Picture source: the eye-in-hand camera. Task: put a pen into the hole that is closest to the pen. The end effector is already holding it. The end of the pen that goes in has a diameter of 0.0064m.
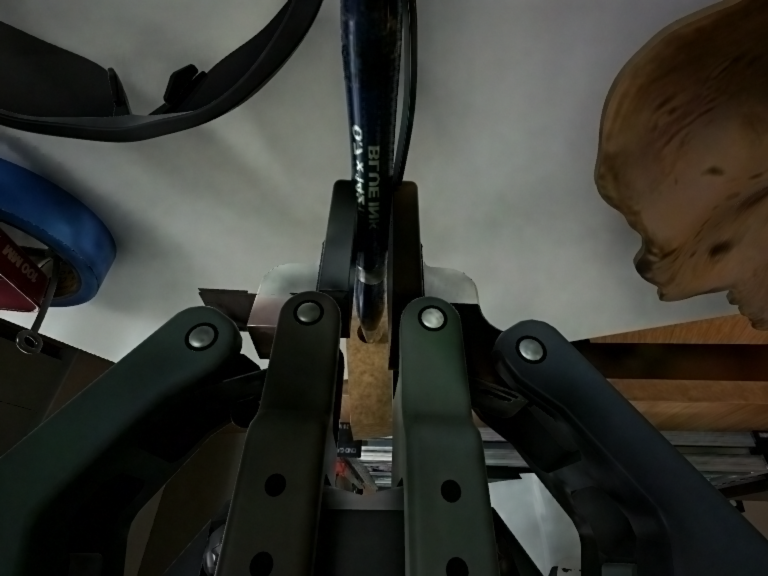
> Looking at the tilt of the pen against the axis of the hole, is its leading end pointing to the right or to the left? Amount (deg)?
Left, 1.0°

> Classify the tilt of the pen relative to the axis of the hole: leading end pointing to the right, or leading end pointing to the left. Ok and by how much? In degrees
Left, 1.0°

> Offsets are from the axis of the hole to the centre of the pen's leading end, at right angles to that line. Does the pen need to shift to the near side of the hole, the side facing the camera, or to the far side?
far

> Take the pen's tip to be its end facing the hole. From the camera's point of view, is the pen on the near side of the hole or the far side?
The near side.

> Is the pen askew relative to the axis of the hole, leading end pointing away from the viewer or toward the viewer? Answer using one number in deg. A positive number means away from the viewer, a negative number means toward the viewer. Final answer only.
0.2
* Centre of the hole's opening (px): x=369, y=332
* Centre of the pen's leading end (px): x=369, y=341
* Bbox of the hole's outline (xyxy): [357, 321, 382, 343]
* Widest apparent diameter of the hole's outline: 25 px
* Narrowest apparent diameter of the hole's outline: 22 px
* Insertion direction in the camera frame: [-0.02, 0.57, 0.82]
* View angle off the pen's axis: 26.5°
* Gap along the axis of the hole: 5.0 mm
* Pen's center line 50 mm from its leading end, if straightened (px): x=367, y=274
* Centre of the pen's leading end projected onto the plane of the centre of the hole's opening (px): x=369, y=346
